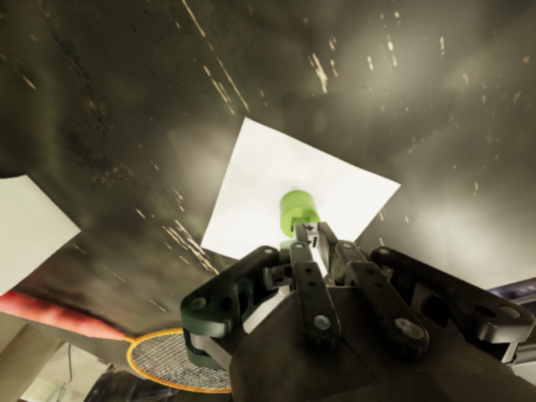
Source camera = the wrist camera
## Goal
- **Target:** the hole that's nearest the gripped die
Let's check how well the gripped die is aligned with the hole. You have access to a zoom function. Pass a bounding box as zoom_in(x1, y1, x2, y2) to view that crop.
zoom_in(260, 170, 360, 270)
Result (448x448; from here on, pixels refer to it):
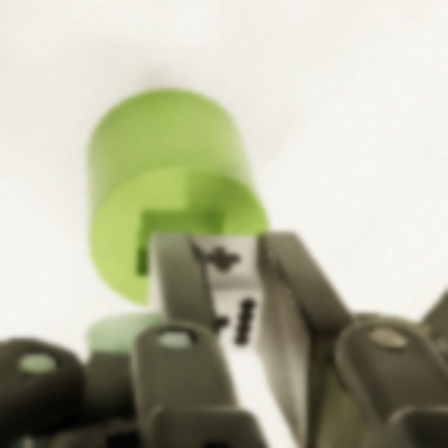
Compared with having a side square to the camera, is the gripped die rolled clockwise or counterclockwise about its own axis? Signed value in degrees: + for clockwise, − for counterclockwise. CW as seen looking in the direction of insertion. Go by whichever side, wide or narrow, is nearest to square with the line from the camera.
16.9
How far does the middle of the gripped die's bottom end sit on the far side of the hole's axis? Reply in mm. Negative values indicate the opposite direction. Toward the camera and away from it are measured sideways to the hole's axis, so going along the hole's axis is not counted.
-4.7
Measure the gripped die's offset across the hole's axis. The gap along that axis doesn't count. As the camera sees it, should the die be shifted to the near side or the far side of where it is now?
the far side
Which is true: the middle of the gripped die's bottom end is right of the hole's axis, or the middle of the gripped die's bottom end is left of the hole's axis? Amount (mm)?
Right, 5.0 mm
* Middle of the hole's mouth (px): [179, 244]
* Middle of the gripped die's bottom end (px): [210, 266]
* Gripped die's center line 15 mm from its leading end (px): [222, 319]
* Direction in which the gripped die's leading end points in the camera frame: [0.02, -0.51, 0.86]
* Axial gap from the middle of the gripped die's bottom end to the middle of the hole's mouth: 14.2 mm
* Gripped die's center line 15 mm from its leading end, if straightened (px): [221, 320]
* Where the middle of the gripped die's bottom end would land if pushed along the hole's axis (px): [200, 221]
